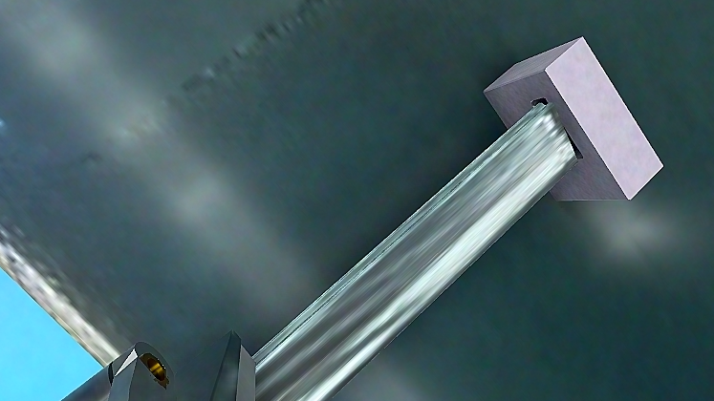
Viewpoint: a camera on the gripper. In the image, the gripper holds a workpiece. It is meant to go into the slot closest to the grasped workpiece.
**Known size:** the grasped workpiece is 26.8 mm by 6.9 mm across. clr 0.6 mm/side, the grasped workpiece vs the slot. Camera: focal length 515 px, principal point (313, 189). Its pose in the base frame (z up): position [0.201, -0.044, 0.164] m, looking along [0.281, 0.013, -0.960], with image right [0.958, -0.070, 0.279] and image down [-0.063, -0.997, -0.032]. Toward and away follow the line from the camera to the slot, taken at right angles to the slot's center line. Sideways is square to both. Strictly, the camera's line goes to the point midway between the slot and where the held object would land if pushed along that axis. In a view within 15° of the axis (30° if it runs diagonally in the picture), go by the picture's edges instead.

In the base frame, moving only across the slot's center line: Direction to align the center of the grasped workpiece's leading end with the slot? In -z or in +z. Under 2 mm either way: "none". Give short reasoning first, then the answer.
Move down in the image ≈ -1.4 mm, along [0.52, -0.76, 0.38]
Move away from the camera ≈ 3.3 mm, along [0.21, -0.32, -0.92]
z: -1.4 × 0.38 + 3.3 × -0.92 = -3.6 mm
Answer: -z

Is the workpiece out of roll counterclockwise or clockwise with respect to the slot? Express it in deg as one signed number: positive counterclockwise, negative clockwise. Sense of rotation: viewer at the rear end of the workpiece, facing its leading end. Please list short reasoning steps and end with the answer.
Across its leading end, its midline runs from (545, 102) to (571, 162)
Matched to the slot, that would run from (539, 103) to (577, 162)
So it's rolled about 12° clockwise
Answer: -12

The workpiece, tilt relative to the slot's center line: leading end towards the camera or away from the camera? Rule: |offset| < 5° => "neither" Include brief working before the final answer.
If it were straight, the workpiece would be seen about 53° from end-on
It's seen about 52° from end-on
Its rear end leans 53 - 52 = 1° towards the camera, so its leading end points away from the camera
Answer: neither

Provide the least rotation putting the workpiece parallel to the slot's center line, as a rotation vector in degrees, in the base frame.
[1, -1, 0]

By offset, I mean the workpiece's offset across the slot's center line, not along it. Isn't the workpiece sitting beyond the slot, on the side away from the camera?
No
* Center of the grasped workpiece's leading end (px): (558, 133)
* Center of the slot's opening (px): (556, 129)
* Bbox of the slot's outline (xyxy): [529, 97, 584, 160]
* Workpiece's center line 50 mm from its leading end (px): (466, 218)
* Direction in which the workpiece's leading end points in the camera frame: [0.75, -0.61, 0.25]
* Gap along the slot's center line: 3.1 mm
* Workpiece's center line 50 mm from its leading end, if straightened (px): (465, 218)
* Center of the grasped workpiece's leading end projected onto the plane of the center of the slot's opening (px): (563, 128)
